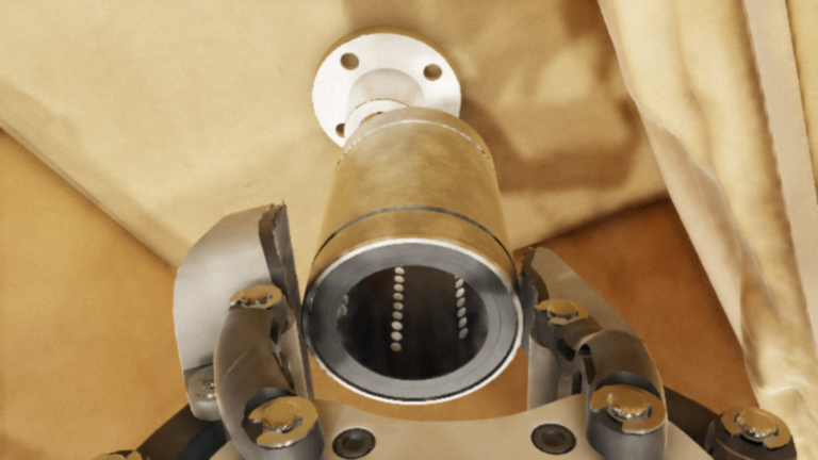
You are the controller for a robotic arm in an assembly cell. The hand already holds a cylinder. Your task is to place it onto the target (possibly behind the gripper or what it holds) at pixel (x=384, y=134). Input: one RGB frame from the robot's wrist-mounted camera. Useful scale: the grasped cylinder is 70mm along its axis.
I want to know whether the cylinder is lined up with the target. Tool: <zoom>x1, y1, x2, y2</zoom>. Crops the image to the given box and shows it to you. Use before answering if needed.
<zoom>160, 0, 600, 440</zoom>
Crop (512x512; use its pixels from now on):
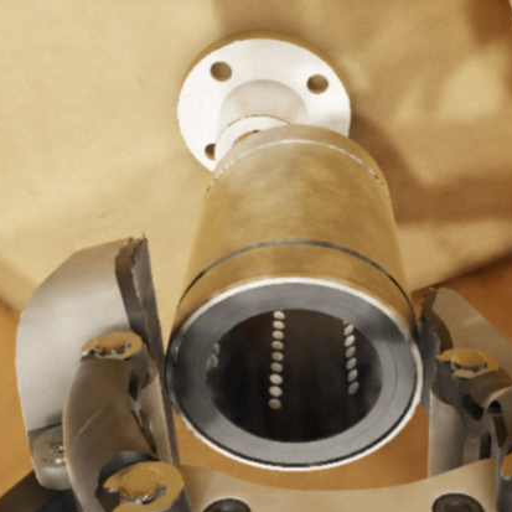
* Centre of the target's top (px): (261,156)
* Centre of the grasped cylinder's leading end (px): (296,210)
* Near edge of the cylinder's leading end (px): (301,123)
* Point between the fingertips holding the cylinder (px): (289,319)
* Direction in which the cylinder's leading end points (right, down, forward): [0.02, -0.55, 0.84]
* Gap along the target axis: 22.5 mm
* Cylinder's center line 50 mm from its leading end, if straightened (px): (295,351)
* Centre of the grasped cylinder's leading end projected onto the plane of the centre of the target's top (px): (297,162)

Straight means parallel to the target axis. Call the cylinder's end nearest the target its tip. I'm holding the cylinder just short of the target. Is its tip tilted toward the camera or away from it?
Away from the camera.

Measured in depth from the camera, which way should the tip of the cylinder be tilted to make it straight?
Toward the camera

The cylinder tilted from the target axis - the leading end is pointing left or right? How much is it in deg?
Right, 1 deg

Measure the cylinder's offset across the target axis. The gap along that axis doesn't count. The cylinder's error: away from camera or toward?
Away from the camera.

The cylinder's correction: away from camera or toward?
Toward the camera.
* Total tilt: 11 deg
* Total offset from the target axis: 10.8 mm
